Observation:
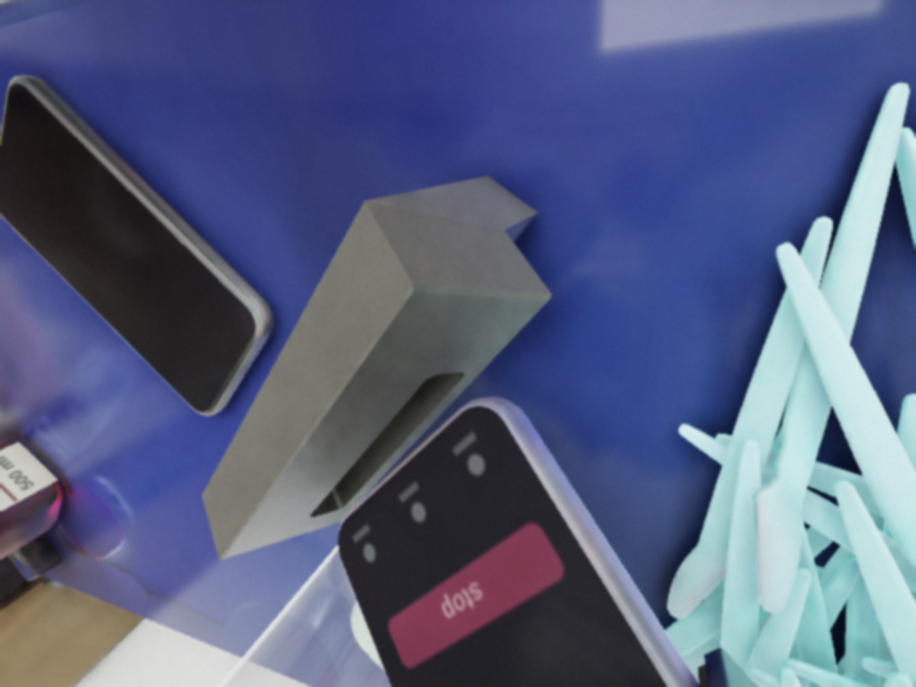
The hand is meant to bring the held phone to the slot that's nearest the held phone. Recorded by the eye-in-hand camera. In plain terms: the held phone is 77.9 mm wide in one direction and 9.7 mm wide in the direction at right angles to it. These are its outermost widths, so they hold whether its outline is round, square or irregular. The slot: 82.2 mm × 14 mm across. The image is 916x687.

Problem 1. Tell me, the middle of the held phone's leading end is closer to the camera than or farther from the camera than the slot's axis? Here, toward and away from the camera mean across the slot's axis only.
closer

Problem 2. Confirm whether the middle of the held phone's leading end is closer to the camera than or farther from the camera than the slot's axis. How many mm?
closer, 8 mm

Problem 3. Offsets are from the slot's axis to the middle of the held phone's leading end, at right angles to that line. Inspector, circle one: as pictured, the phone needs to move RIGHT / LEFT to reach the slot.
Left

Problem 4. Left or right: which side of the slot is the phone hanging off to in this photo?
right

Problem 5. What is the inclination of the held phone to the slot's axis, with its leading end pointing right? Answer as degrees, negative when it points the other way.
-1

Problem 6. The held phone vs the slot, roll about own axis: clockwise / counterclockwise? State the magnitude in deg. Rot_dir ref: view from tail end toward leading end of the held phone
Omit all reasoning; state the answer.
clockwise, 8°

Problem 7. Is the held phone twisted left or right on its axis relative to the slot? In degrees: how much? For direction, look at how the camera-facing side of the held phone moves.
right, 8°
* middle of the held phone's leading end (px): (407, 461)
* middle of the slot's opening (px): (378, 453)
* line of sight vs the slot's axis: 71°
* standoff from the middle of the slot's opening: 9 mm
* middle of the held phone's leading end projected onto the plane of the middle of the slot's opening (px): (395, 436)
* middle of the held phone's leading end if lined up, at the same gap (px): (389, 479)
